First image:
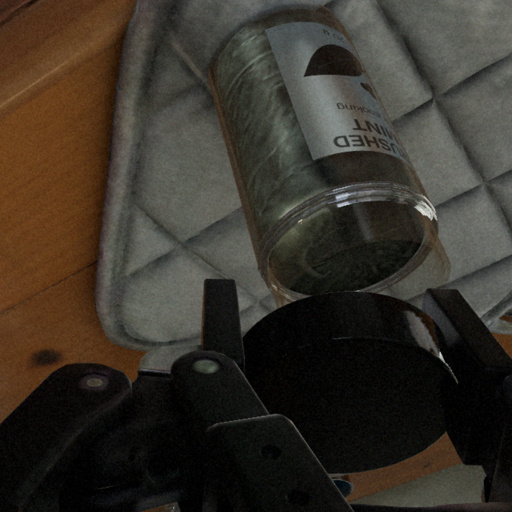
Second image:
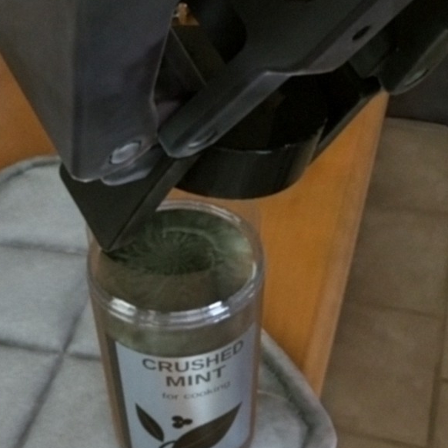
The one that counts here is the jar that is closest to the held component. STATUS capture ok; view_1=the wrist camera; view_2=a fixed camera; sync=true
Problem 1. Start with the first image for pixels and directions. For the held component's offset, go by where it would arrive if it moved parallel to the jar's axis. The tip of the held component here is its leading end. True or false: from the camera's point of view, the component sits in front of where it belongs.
True
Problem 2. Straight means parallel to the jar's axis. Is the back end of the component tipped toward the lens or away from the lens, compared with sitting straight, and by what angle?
Toward the lens, 13°
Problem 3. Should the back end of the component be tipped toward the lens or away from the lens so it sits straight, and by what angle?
Away from the lens, 13°
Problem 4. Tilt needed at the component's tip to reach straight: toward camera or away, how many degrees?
Toward, 13°
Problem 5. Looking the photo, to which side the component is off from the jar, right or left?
Left
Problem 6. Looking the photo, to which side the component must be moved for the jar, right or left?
Right
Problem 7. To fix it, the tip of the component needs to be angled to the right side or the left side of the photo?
It needs to be angled to the left side.
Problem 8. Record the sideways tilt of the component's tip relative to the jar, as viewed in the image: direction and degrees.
Right, 6°
